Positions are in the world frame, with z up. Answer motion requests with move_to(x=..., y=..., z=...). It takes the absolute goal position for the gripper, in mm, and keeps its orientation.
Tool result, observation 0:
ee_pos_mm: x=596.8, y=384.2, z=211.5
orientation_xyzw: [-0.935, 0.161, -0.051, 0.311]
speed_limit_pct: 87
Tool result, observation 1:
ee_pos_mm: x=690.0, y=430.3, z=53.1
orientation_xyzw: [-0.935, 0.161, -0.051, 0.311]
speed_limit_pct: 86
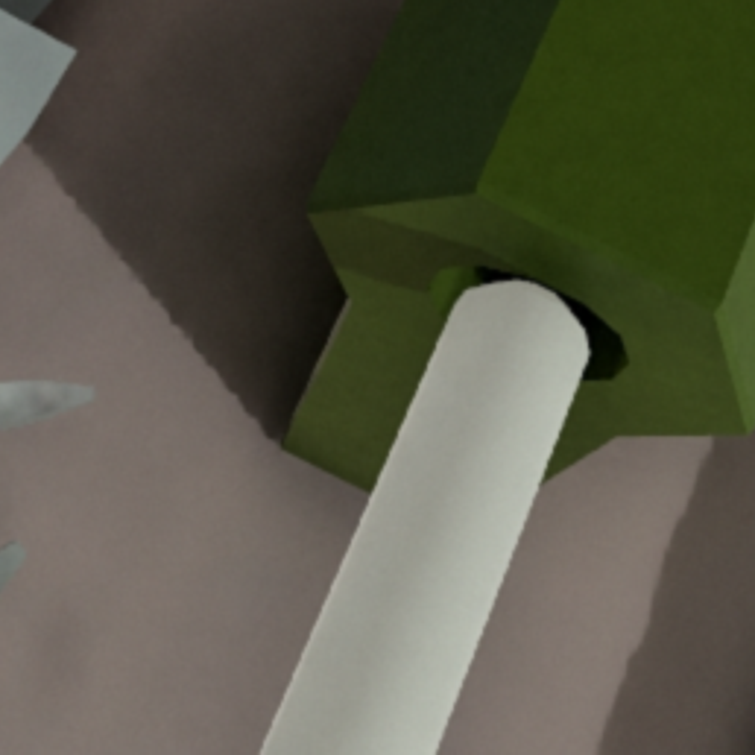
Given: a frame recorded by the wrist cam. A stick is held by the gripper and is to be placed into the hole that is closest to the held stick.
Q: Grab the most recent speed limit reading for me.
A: 86%
